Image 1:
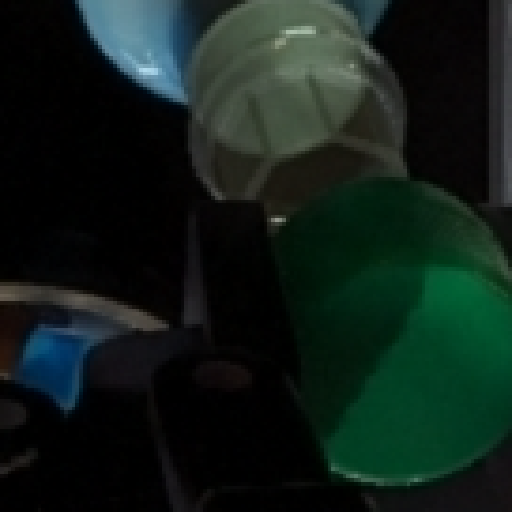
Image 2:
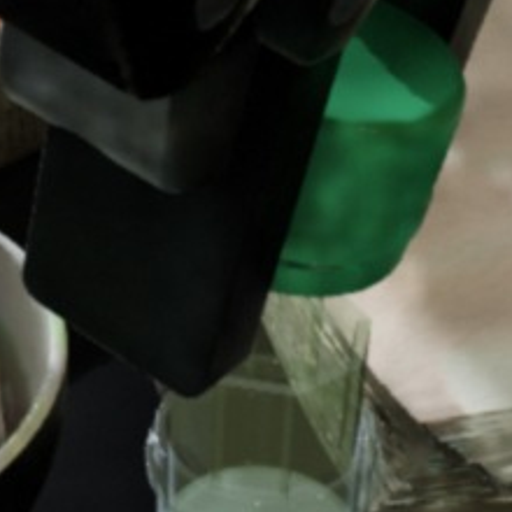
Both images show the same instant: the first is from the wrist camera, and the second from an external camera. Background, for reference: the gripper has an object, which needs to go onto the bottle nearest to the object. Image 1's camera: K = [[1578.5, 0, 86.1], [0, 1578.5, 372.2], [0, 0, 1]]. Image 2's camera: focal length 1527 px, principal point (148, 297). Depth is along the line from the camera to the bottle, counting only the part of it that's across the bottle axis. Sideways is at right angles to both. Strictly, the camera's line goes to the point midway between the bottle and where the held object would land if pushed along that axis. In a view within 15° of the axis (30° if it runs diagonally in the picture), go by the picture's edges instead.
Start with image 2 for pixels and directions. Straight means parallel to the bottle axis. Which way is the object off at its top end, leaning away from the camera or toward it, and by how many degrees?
Toward the camera, 2°
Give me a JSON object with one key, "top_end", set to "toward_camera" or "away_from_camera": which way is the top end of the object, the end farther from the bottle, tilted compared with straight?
{"top_end": "toward_camera"}
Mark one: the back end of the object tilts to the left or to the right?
right
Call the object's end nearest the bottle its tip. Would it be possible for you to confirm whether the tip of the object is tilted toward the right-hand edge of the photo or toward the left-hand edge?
It is tilted toward the left-hand edge.
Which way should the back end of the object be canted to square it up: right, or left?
It should be canted left.
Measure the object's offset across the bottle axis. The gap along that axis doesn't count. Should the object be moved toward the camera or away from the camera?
away from the camera
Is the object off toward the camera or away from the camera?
toward the camera
